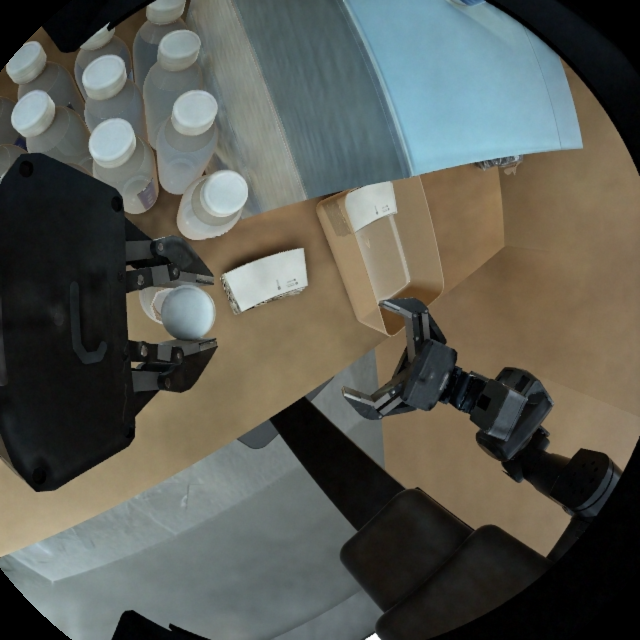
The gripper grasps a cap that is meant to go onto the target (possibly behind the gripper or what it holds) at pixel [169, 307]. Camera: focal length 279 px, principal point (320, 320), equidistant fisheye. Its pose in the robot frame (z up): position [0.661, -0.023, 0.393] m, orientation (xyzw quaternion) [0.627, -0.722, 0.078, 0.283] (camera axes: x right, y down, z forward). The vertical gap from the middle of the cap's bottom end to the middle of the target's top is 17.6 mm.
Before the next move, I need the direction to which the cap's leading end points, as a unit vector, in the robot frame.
[-0.25, -0.16, -0.96]

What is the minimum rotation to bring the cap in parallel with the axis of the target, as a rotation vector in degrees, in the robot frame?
[10, -14, 0]

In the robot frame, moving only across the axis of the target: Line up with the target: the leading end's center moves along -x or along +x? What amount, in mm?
+x, 3 mm

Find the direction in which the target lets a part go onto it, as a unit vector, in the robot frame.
[0.00, 0.00, -1.00]

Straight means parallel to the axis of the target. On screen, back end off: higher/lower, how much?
Higher, 14°

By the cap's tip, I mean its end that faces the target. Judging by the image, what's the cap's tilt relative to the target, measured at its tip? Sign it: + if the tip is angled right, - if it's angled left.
10°

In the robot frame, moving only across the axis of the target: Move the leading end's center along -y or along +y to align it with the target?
+y
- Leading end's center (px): (190, 312)
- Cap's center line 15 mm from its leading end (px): (187, 313)
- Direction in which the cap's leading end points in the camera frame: [-0.33, -0.03, 0.94]
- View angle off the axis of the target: 12°
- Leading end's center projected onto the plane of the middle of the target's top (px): (188, 307)
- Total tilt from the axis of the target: 17°
